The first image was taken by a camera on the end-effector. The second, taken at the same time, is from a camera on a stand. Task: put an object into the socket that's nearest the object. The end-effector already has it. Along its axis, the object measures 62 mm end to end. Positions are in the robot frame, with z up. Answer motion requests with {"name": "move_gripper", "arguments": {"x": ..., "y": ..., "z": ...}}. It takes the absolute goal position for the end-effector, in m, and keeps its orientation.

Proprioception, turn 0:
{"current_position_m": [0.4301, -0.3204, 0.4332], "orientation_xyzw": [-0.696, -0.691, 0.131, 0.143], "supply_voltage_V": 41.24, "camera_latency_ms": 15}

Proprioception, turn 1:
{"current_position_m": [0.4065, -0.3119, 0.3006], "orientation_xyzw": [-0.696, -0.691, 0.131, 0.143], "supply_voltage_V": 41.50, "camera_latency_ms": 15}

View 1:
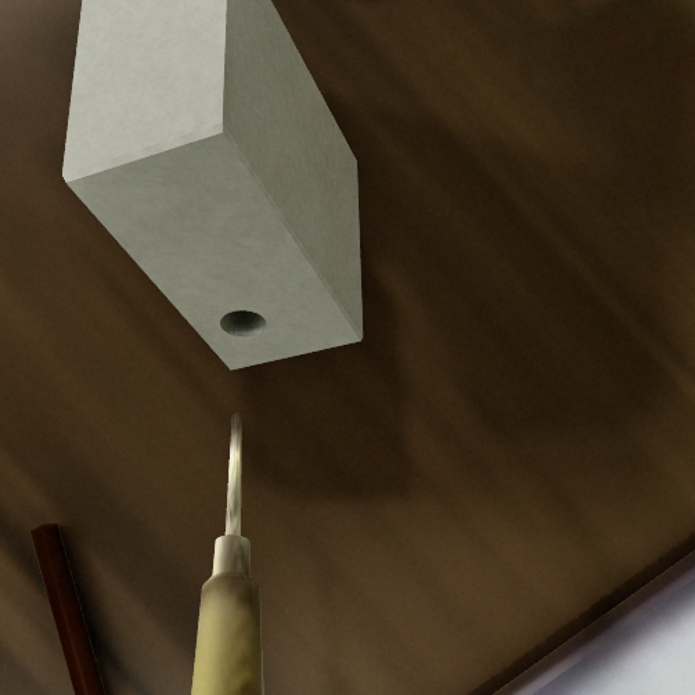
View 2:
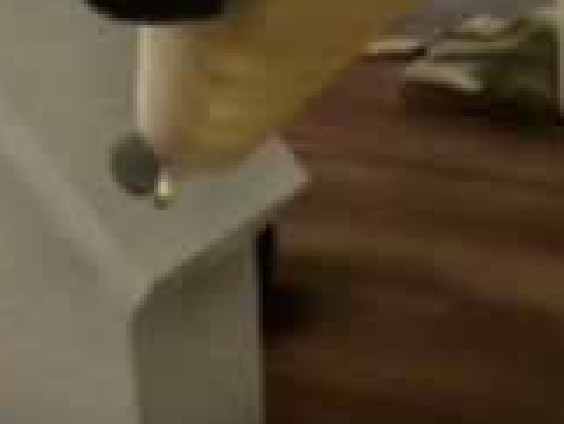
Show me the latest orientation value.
[-0.696, -0.691, 0.131, 0.143]
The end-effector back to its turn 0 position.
{"name": "move_gripper", "arguments": {"x": 0.4301, "y": -0.3204, "z": 0.4332}}
